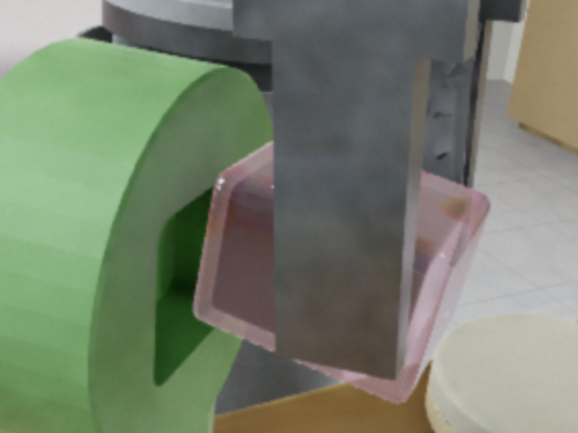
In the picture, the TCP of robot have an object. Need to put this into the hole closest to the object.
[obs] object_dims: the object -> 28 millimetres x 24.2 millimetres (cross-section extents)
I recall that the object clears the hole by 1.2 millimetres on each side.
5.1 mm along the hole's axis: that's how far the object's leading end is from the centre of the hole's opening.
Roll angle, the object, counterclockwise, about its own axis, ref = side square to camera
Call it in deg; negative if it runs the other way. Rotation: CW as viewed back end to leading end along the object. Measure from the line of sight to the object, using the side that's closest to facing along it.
+30
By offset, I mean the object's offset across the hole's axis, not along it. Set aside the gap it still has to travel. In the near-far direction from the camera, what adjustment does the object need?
Move it farther from the camera.
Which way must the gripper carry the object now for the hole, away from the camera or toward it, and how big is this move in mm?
Away from the camera, 1.6 mm.
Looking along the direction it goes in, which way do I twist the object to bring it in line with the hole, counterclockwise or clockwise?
Twist it 2° clockwise.
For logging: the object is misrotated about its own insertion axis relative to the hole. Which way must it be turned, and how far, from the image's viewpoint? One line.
clockwise 2 degrees
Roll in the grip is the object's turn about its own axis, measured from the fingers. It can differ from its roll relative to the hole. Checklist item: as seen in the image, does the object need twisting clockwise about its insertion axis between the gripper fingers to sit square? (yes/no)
Yes
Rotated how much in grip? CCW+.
+3°
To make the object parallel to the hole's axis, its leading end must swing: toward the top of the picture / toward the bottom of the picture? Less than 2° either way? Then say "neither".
down
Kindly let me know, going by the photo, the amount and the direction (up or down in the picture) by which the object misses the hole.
Up, 9.5 mm
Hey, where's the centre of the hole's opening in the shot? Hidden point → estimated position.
(203, 269)
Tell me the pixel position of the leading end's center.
(246, 215)
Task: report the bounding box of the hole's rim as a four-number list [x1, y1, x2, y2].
[153, 160, 248, 395]
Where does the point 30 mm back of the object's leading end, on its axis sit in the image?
(430, 289)
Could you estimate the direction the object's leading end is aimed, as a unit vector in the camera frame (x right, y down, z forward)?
[-0.92, -0.36, 0.18]
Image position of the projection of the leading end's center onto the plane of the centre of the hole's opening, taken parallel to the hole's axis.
(215, 208)
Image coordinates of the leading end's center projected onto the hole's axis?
(234, 277)
